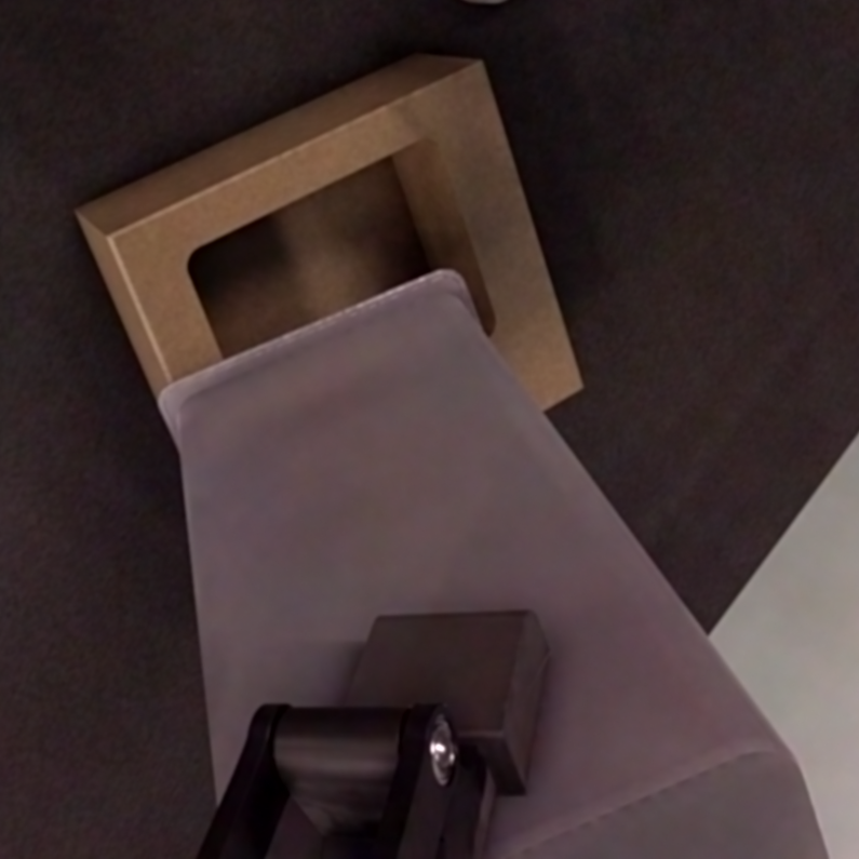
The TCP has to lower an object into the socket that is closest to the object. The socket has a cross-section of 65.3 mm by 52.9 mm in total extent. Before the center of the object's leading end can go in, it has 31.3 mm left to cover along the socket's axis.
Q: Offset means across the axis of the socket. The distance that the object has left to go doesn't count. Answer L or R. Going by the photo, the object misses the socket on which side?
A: L
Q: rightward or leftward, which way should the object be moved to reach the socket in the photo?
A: rightward
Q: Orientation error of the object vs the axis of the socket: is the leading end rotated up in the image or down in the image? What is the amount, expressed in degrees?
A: up, 6.0 degrees
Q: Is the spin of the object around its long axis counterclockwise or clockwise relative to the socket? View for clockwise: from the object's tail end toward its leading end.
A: counterclockwise
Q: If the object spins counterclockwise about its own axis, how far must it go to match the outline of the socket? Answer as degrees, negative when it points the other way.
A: -1.9
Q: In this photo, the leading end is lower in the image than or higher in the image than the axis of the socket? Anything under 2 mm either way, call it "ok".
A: lower
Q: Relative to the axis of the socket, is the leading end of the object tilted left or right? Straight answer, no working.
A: right
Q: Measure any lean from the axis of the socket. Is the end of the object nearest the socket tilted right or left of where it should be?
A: right
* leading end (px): (350, 433)
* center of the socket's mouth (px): (351, 296)
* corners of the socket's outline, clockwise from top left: (180, 255), (435, 132), (500, 331), (265, 463)
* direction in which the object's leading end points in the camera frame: [-0.13, -0.25, 0.96]
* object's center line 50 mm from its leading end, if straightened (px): (484, 545)
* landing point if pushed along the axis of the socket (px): (290, 384)
